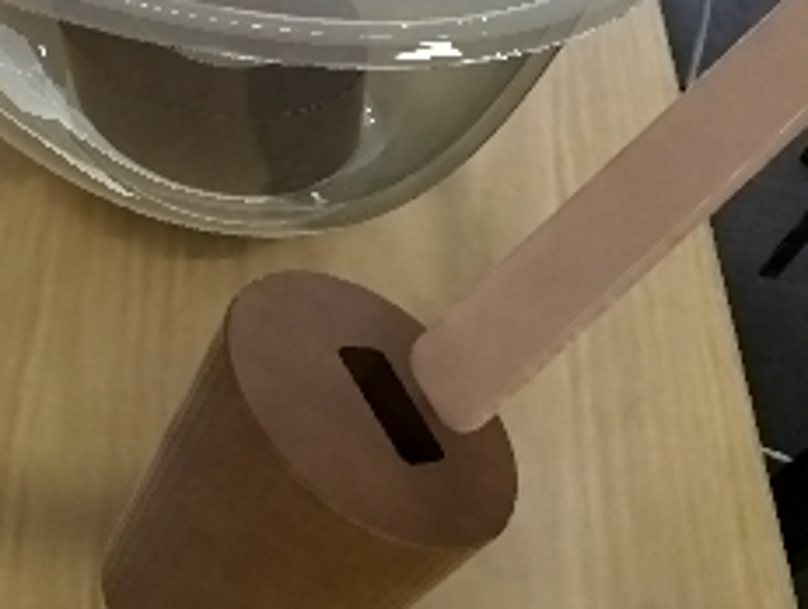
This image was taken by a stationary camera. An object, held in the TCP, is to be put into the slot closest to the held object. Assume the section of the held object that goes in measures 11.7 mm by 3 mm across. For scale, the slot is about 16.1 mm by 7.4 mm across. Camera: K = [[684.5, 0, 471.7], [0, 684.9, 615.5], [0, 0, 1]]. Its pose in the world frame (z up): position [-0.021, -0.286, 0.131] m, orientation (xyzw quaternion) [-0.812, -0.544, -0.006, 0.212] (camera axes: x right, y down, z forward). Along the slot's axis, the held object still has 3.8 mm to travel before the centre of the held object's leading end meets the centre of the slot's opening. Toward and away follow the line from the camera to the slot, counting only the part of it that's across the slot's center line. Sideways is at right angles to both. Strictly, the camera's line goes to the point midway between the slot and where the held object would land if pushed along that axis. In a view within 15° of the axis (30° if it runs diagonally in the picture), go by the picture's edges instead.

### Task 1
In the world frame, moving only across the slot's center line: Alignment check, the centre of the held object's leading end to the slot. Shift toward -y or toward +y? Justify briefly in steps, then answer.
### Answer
Move to the right ≈ -3.0 mm, along [0.80, 0.54, -0.27]
Move away from the viewer ≈ -0.4 mm, along [-0.60, 0.71, -0.36]
y: -3.0 × 0.54 + -0.4 × 0.71 = -1.9 mm
So: -y
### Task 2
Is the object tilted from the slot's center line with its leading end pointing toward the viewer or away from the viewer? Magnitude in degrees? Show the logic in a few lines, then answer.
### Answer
If it were straight, the object would be seen about 58° from end-on
It's seen about 67° from end-on
Its back end leans 67 - 58 = 9° away from the viewer, so its leading end points toward the viewer
So: toward, 9°
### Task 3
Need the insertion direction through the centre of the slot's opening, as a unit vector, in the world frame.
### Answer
[0.00, -0.45, -0.89]
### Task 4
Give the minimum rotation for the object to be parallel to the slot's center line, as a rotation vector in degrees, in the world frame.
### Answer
[10, 0, 0]
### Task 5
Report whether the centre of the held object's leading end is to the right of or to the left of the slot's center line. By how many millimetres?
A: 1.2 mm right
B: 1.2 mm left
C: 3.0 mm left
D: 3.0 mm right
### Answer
D
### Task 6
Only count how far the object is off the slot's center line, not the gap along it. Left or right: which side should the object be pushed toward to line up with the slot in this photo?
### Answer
left
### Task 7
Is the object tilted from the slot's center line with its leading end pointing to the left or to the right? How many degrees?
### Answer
left, 5°
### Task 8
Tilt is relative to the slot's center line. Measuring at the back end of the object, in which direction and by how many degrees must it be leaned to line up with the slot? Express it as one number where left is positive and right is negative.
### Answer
+5°
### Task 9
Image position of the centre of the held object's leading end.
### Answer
(431, 399)
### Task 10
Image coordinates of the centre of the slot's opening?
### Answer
(392, 404)
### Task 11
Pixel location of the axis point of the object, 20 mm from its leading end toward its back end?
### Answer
(572, 269)
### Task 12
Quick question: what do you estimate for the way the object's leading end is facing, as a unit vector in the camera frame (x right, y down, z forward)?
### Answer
[-0.71, 0.47, 0.52]
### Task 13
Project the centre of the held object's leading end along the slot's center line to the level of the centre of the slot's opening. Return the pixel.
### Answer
(413, 420)
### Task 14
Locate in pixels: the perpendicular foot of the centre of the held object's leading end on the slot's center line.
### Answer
(410, 382)
